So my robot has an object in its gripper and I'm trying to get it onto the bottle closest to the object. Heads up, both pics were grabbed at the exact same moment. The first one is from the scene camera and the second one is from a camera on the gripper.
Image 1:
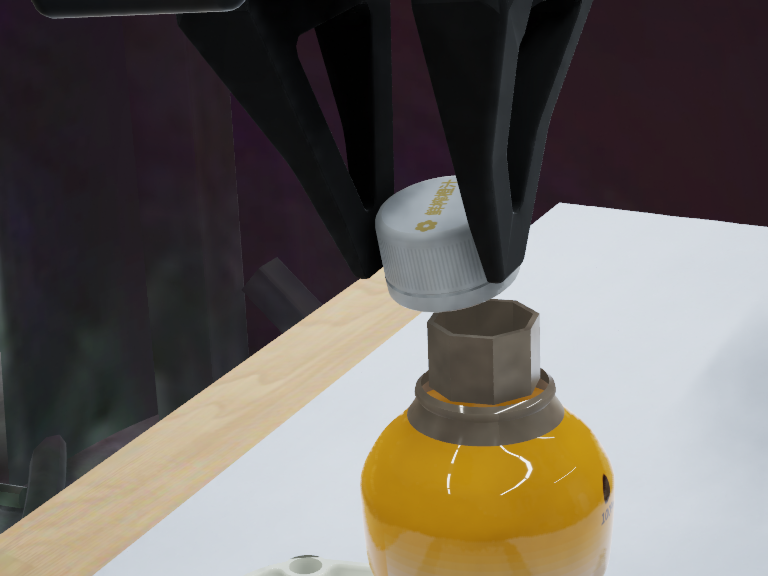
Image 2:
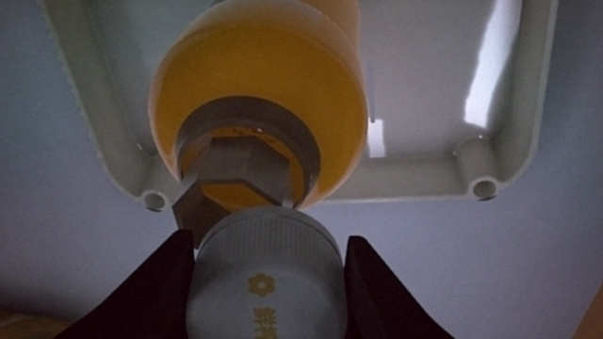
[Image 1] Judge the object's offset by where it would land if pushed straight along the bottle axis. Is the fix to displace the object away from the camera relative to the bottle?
No
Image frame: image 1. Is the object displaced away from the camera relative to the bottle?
Yes
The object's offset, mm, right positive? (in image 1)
-6.5 mm
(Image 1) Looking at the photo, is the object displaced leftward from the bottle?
Yes
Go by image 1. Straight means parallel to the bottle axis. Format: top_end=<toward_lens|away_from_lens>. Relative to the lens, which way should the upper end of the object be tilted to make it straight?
top_end=away_from_lens
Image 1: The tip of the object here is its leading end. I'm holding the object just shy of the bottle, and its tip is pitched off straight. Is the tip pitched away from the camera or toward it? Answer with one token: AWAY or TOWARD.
AWAY
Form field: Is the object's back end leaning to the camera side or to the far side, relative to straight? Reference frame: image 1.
The back end leans 9° to the camera side.
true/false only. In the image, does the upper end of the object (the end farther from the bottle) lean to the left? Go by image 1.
true
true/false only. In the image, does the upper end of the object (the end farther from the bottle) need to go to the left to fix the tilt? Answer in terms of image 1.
false
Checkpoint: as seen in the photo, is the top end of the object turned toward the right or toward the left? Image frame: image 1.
left
